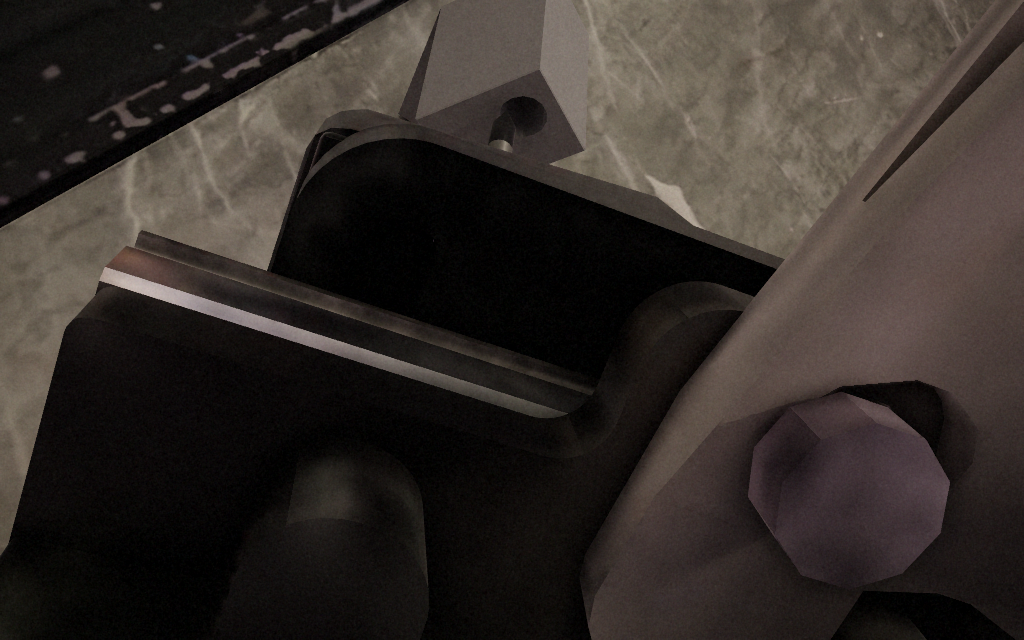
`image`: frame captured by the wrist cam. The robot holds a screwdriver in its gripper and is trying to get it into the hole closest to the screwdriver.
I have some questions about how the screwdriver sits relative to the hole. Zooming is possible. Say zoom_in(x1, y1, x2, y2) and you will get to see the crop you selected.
zoom_in(460, 30, 600, 170)
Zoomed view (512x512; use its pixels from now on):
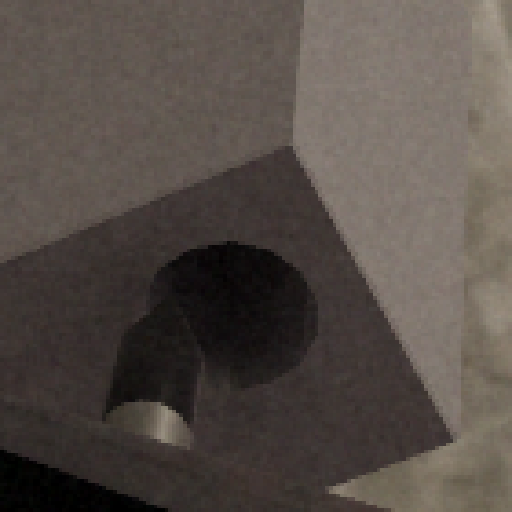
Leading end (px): (168, 301)
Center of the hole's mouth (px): (229, 317)
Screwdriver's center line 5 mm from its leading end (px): (160, 348)
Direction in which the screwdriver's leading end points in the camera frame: [0.10, -0.75, 0.65]
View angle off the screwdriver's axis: 38 degrees
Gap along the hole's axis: 0.33 cm
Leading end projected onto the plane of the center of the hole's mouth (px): (171, 274)
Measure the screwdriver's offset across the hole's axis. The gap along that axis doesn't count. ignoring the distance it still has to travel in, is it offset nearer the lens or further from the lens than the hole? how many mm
nearer the lens, 2.9 mm
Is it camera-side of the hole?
Yes.
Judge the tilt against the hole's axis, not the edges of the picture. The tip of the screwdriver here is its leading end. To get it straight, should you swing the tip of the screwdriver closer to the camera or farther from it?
farther
